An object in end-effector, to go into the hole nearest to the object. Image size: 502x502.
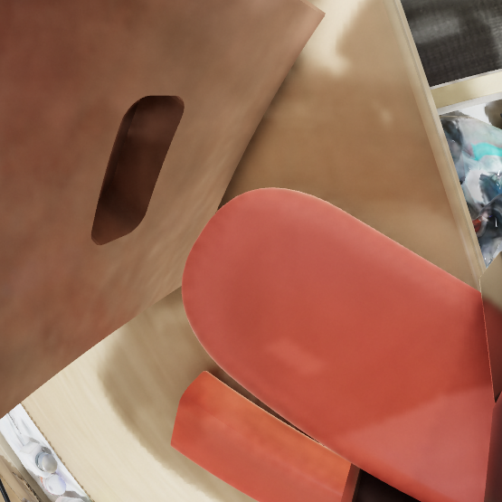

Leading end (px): (211, 237)
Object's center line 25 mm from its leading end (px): (319, 316)
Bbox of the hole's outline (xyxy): [92, 95, 184, 245]
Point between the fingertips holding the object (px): (465, 370)
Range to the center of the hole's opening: 9.0 cm
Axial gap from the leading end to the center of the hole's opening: 24.0 mm
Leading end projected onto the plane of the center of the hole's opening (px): (132, 168)
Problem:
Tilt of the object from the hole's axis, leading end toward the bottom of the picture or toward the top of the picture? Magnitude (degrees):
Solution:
0.9 degrees down
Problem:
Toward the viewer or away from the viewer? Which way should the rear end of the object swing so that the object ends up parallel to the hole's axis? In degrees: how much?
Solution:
0.1 degrees toward
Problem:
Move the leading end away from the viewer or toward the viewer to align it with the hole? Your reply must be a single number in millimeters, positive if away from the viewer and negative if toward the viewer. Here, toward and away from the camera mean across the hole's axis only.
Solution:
1.6
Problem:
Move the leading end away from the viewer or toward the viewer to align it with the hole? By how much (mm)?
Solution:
1.6 mm away
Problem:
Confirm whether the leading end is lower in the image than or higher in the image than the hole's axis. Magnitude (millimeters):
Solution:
0.4 mm higher
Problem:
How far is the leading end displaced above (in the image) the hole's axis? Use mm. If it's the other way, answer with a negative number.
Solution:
0.4
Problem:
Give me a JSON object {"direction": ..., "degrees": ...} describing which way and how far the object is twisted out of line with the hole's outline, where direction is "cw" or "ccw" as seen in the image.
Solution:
{"direction": "cw", "degrees": 26.4}
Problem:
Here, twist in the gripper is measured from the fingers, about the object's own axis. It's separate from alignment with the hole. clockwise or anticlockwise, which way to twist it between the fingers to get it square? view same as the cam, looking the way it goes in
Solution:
anticlockwise
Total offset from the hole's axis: 1.6 mm
